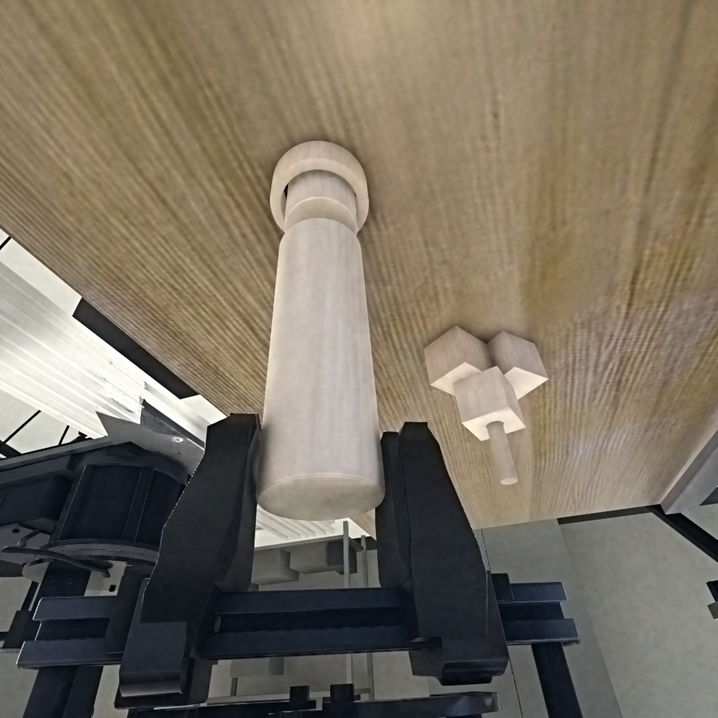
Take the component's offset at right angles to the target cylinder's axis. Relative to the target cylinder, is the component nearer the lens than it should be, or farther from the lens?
Nearer
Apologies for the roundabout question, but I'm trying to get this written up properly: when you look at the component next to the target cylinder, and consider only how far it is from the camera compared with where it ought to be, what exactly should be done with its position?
Move it farther from the camera
